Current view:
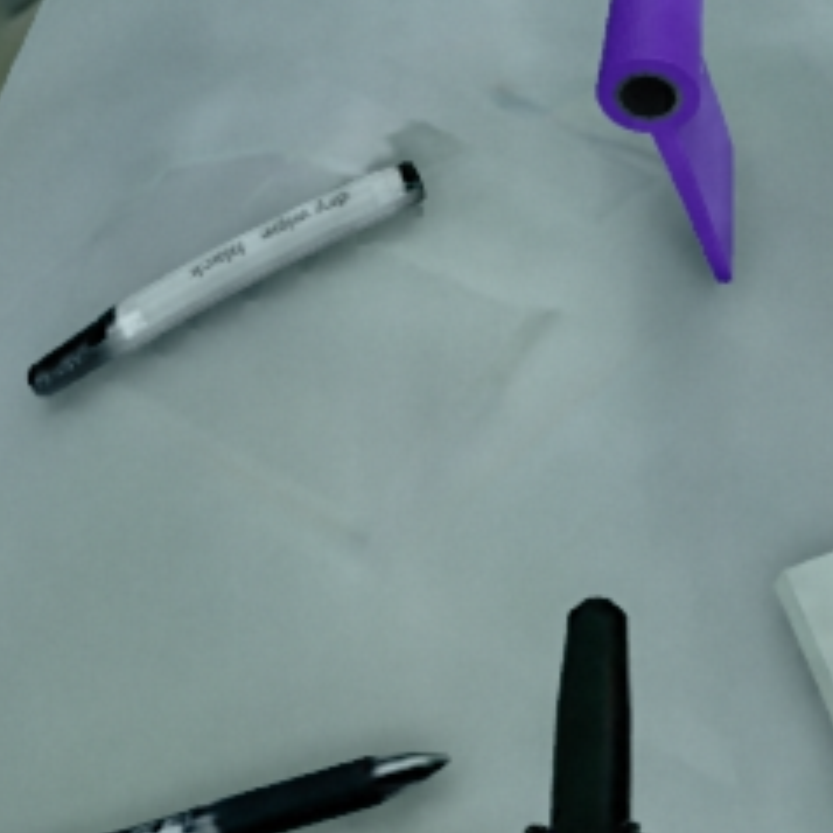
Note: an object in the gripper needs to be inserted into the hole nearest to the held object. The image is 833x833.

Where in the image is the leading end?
(597, 602)
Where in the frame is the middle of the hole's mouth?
(648, 97)
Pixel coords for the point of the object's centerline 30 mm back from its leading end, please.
(592, 819)
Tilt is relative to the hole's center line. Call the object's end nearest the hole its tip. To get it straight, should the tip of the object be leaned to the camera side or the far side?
Lean it 9° to the camera side.
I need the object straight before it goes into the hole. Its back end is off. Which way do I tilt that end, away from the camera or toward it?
Away from the camera.
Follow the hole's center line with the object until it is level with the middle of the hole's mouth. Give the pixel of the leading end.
(646, 85)
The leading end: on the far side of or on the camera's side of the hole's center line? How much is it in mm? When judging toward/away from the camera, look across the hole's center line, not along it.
camera's side, 3.2 mm
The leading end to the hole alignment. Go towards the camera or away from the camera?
away
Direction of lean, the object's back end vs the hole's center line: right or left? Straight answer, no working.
right
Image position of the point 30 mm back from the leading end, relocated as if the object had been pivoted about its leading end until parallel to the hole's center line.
(577, 822)
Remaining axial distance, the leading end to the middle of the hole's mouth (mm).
108.3 mm
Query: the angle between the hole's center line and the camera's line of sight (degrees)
39°
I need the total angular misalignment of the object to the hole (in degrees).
10°
